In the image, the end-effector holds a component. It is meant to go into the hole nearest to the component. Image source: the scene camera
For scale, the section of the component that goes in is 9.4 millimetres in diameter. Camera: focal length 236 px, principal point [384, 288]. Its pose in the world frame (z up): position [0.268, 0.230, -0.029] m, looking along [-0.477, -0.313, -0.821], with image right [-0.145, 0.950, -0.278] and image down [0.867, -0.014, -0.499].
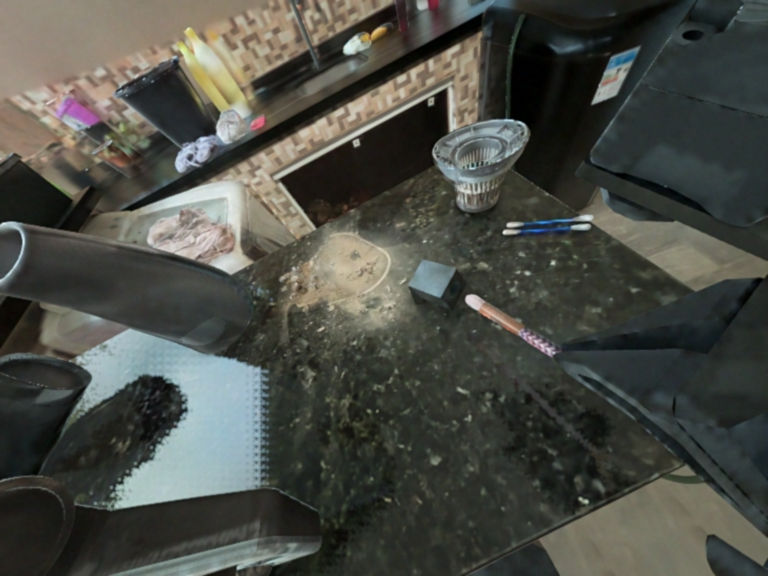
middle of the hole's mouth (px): [454, 289]
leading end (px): [466, 297]
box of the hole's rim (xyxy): [449, 281, 459, 298]
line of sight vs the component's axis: 63 deg
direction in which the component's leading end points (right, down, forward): [-0.55, -0.46, 0.70]
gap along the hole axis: 13.0 mm
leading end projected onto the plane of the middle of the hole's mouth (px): [452, 292]
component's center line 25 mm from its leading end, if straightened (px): [497, 307]
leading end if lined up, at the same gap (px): [468, 294]
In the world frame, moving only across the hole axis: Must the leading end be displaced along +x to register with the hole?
no
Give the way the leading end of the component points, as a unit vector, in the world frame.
[-0.65, -0.73, -0.19]
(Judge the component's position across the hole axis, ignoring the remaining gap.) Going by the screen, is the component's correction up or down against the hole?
The correction is up on the screen.
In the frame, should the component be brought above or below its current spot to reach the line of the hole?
Above
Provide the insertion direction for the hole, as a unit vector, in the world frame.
[-0.49, -0.83, -0.26]
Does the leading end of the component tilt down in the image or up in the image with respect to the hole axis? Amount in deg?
12 deg up
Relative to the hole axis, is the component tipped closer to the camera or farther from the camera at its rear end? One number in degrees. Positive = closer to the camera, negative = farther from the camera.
2
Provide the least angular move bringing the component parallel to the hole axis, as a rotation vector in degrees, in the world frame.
[2, -5, 11]
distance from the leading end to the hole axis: 2.8 mm
